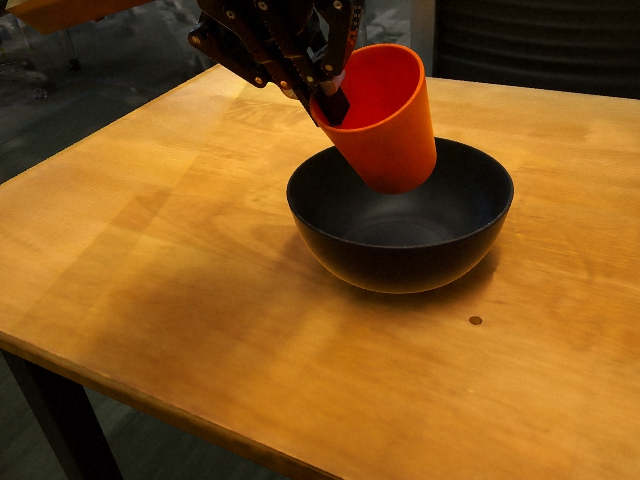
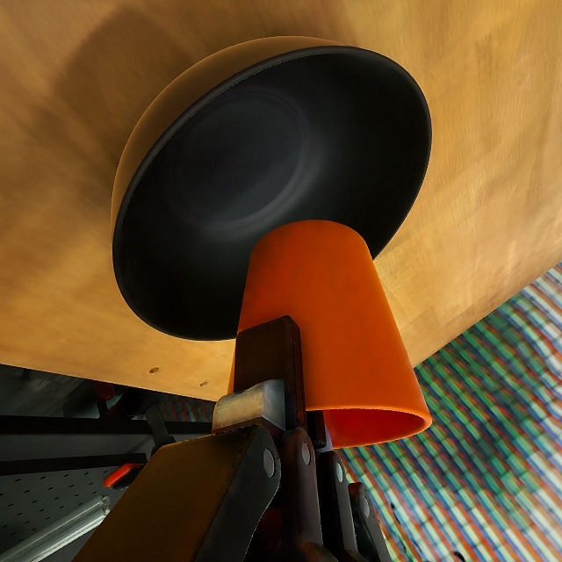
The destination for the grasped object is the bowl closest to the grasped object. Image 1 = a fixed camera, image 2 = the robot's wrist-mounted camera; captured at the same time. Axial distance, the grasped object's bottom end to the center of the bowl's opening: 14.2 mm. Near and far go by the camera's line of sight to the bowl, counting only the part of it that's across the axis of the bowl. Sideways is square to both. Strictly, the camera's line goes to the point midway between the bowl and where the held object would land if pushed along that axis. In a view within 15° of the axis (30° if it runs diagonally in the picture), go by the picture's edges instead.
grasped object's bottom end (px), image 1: [400, 166]
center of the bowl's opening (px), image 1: [397, 182]
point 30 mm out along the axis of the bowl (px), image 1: [397, 146]
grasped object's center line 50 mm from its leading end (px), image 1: [380, 121]
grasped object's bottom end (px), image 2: [308, 254]
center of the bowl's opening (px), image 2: [292, 233]
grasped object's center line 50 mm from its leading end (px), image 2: [317, 350]
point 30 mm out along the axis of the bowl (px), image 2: [324, 274]
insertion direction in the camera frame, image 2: [-0.47, -0.70, 0.53]
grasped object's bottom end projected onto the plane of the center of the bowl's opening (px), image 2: [294, 235]
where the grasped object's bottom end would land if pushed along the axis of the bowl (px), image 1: [400, 182]
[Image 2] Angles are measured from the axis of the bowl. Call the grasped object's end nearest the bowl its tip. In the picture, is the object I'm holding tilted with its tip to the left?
No
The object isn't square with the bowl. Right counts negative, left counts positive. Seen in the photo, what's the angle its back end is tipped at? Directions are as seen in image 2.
25.7°
